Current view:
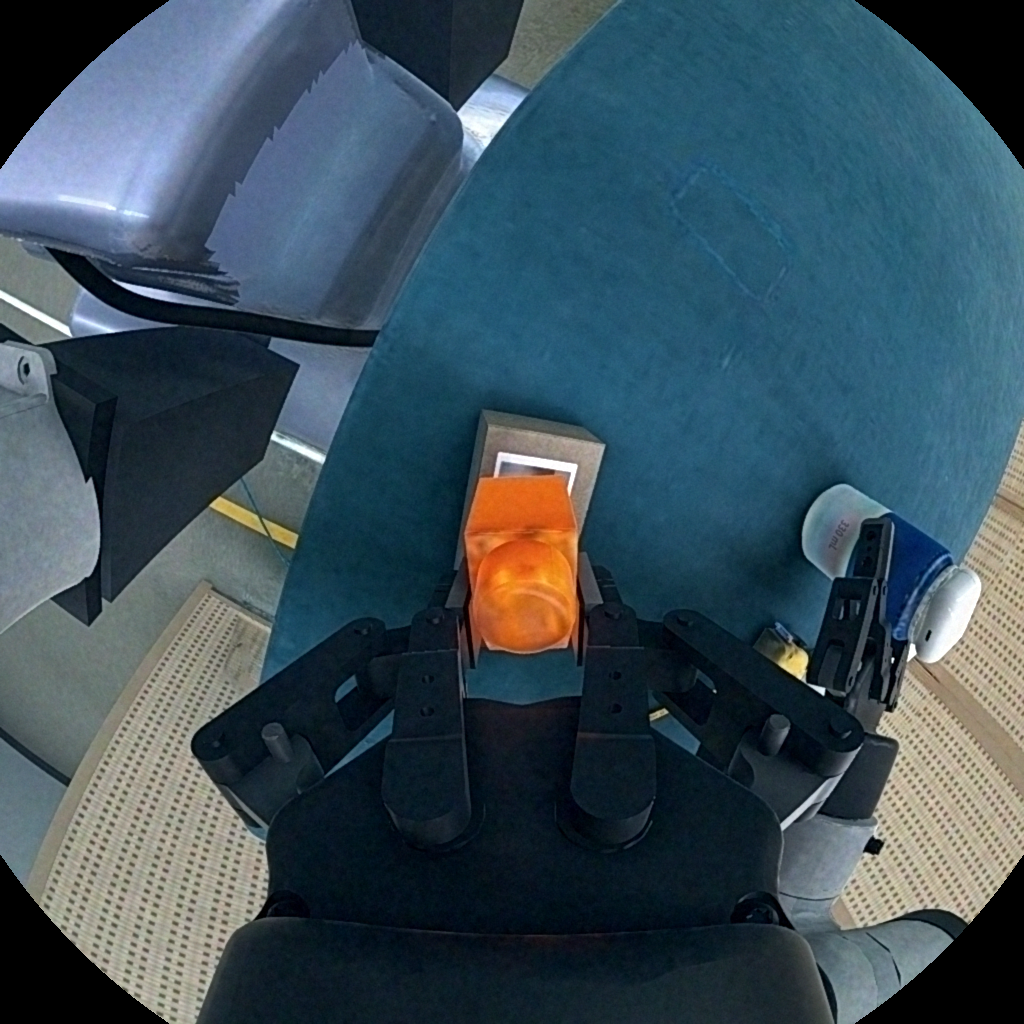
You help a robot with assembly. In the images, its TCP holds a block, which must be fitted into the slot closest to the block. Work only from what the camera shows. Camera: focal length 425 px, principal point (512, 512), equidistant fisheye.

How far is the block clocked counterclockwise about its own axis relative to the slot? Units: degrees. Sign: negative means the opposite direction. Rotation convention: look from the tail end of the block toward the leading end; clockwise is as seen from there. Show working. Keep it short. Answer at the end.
Across its leading end, its midline runs from (486, 553) to (564, 551)
Matched to the slot, that would run from (486, 545) to (563, 559)
So it's rolled about 14° counterclockwise
Answer: 14
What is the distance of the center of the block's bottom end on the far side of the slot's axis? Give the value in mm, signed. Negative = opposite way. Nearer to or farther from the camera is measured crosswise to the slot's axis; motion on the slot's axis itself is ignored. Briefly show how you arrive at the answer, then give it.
Leading end at (525, 552), slot at (521, 533)
Gap along the axis ≈ 26.6 mm
Pushed straight in, it lands at (514, 522)
Its miss has a component of 13.0 px closer to the camera
Scale that way ≈ 2.03 px/mm
Offset = 13.0 / 2.03 = 6.4 mm
Answer: -6.4
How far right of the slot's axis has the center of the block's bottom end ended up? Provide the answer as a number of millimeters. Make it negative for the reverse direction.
-1.2
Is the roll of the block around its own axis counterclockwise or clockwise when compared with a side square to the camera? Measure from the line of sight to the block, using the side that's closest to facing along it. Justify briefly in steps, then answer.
Across its leading end, its midline runs from (486, 553) to (564, 551)
Square to the camera, that would run from (486, 552) to (564, 552)
So it's rolled about 2° counterclockwise
Answer: counterclockwise
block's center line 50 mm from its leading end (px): (524, 643)
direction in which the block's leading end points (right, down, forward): [0.03, -0.42, 0.91]
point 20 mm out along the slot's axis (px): (529, 556)
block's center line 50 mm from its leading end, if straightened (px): (555, 641)
